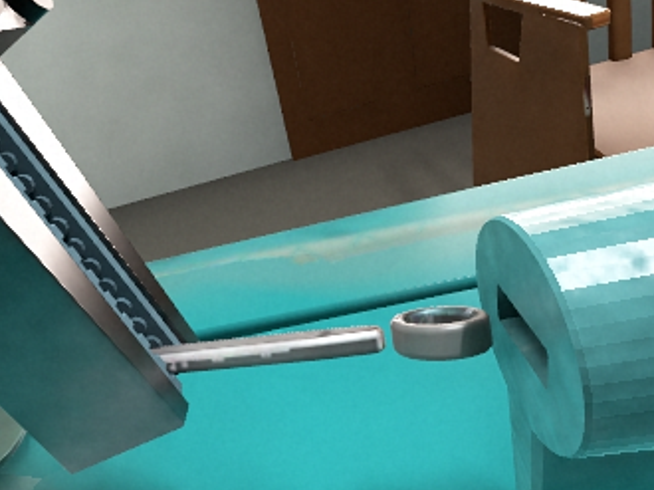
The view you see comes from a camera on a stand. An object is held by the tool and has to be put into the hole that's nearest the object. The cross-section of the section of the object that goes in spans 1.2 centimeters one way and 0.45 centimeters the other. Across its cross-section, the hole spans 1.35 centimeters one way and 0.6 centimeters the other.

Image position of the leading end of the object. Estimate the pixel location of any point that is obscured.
[489, 327]
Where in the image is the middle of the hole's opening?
[520, 333]
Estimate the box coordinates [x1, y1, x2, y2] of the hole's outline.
[496, 282, 548, 391]
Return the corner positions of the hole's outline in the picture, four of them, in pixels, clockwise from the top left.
[496, 282], [548, 351], [547, 391], [498, 318]
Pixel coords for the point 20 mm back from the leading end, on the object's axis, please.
[334, 342]
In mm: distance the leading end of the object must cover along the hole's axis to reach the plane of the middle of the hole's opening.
1.3 mm
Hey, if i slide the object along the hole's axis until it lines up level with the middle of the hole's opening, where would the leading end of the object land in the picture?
[500, 325]
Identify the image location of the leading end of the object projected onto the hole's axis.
[508, 335]
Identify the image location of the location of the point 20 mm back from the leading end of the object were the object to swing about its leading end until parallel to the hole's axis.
[336, 353]
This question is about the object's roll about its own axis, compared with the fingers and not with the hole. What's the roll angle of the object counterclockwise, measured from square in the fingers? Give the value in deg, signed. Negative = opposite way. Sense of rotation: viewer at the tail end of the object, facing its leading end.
18
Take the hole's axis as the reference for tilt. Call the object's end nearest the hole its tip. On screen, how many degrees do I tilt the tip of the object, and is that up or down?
5°, up
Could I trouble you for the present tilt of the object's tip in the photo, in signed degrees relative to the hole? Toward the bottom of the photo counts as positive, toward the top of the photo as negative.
+5°
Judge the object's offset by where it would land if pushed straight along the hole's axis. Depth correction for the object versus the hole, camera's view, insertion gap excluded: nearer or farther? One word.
nearer
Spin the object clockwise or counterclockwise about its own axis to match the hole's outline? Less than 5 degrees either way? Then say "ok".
Clockwise
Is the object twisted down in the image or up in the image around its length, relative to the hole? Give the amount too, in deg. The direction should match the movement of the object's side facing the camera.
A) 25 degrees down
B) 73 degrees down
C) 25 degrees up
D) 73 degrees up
C
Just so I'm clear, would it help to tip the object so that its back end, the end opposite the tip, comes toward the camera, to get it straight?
Yes
